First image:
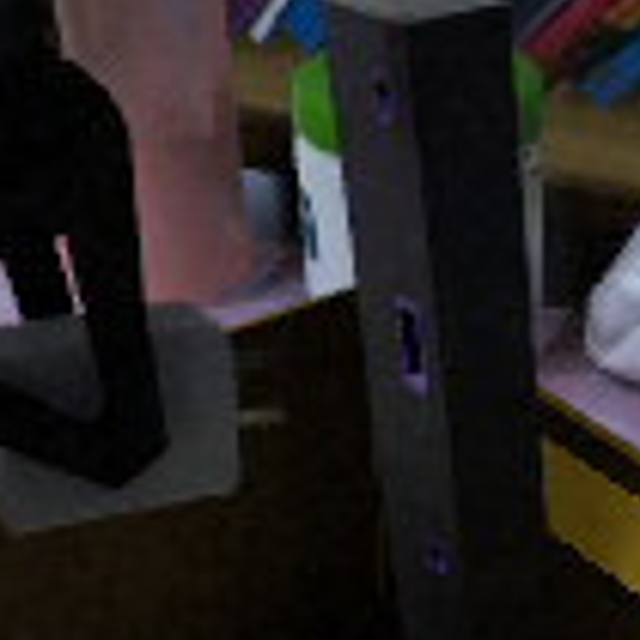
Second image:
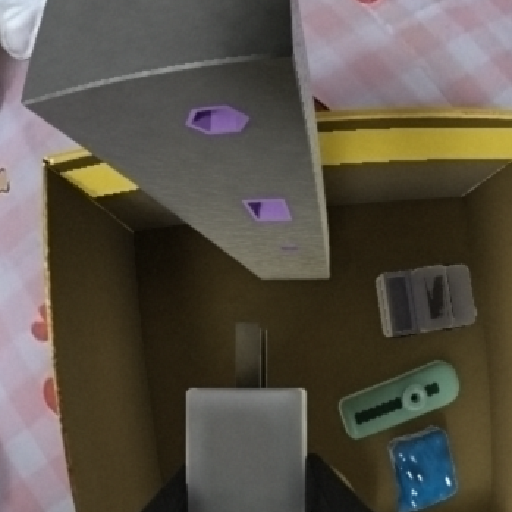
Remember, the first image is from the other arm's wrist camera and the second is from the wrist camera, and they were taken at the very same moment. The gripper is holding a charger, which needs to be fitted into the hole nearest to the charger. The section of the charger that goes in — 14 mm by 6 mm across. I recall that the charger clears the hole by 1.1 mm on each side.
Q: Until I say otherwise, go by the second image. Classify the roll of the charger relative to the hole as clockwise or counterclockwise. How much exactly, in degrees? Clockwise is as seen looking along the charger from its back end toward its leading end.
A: clockwise, 2°
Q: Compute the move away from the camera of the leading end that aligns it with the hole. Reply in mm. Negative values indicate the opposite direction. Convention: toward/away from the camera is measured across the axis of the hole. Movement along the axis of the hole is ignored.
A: -3
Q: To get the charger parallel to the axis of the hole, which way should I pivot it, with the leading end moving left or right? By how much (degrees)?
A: right, 1°
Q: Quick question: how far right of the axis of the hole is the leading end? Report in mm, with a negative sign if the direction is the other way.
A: -4
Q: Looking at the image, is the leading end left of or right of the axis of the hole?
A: left
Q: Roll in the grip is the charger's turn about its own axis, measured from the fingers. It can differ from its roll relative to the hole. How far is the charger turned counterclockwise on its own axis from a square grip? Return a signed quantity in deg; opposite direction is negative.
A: 9
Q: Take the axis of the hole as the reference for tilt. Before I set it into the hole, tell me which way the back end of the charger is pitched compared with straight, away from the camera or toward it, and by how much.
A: Toward the camera by 7°
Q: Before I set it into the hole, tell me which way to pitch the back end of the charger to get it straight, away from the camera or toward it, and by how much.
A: Away from the camera by 7°
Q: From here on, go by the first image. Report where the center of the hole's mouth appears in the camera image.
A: (411, 346)
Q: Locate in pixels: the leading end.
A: (280, 384)
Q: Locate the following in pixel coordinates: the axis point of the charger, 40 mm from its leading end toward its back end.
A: (100, 414)
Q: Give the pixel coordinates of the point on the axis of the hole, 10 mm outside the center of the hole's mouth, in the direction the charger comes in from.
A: (370, 358)
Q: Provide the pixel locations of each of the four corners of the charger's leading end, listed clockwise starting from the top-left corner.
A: (272, 347), (285, 356), (287, 421), (274, 411)
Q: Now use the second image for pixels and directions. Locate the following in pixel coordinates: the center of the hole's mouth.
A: (268, 210)
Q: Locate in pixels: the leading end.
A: (251, 326)
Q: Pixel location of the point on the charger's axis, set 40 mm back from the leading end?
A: (252, 483)
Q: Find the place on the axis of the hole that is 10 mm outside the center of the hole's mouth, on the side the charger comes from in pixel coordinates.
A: (268, 248)
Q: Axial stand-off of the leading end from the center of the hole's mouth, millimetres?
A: 29 mm
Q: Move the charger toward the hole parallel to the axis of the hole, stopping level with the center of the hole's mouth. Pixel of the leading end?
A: (252, 213)
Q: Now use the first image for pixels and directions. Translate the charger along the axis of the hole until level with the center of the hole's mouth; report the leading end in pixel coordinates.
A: (402, 349)
